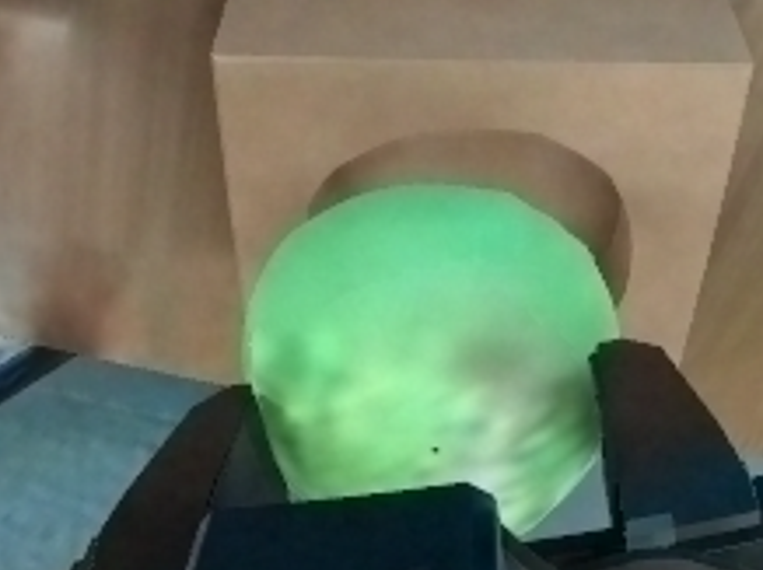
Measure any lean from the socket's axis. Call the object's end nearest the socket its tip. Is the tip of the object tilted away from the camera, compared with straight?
Yes

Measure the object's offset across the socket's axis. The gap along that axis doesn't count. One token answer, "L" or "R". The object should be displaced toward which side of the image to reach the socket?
R

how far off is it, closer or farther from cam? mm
closer, 5.7 mm

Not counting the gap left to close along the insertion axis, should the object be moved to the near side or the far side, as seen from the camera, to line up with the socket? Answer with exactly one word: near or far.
far

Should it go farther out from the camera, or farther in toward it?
Farther out from the camera, 5.7 mm.
